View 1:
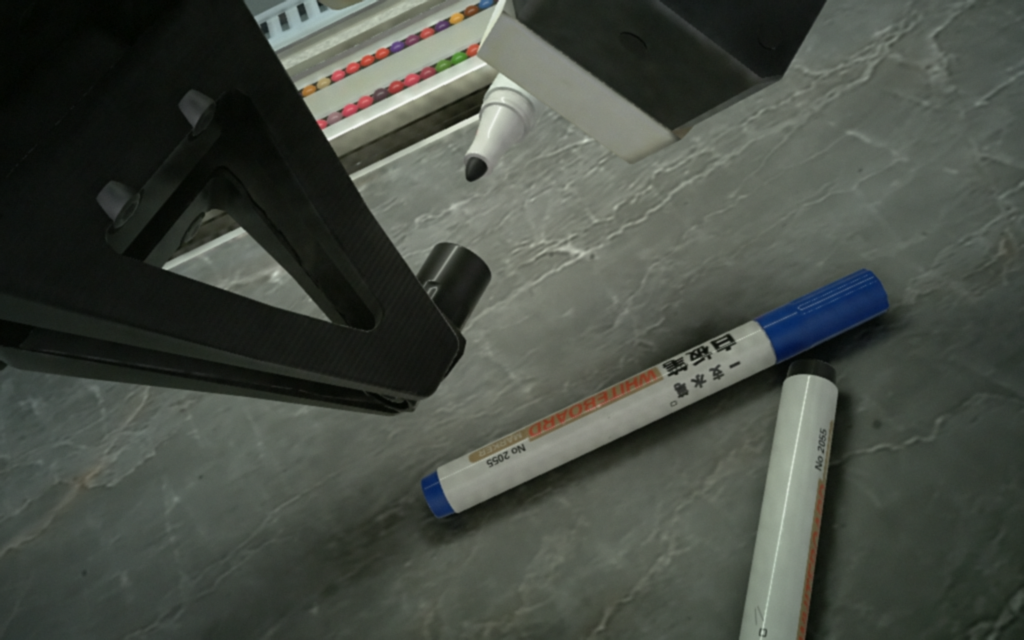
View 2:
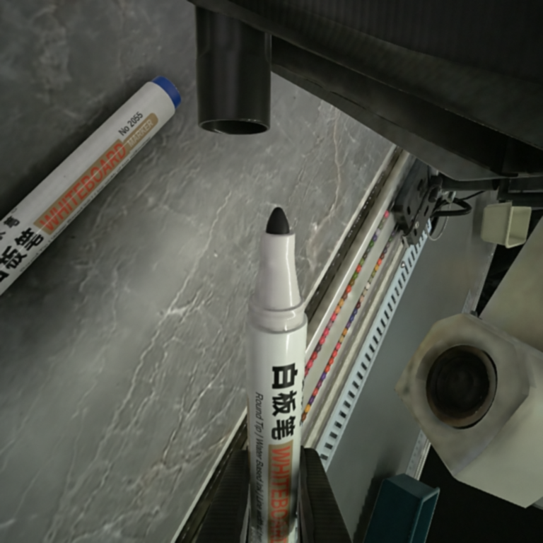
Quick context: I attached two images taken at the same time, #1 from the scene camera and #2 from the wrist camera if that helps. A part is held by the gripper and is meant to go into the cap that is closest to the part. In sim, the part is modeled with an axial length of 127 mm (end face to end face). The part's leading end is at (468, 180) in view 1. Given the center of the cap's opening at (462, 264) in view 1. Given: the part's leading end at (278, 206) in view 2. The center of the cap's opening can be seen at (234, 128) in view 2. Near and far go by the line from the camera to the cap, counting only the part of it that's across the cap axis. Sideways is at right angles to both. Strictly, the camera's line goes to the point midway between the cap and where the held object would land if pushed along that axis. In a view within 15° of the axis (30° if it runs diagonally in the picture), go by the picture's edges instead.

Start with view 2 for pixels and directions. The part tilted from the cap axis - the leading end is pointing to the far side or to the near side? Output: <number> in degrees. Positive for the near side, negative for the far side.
5.9
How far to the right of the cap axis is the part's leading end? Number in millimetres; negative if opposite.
8.5
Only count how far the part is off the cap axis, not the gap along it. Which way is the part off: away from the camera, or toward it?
toward
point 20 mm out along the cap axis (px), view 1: (502, 196)
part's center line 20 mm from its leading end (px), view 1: (503, 121)
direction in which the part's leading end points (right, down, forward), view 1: [-0.37, 0.75, -0.54]
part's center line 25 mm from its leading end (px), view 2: (276, 321)
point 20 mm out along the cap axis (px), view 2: (235, 230)
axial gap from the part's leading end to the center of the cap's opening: 14.8 mm
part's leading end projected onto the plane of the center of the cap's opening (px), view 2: (279, 122)
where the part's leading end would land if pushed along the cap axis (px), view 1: (436, 231)
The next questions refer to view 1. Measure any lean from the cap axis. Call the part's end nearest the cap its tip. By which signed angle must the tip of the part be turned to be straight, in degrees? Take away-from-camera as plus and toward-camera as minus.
+5.9°
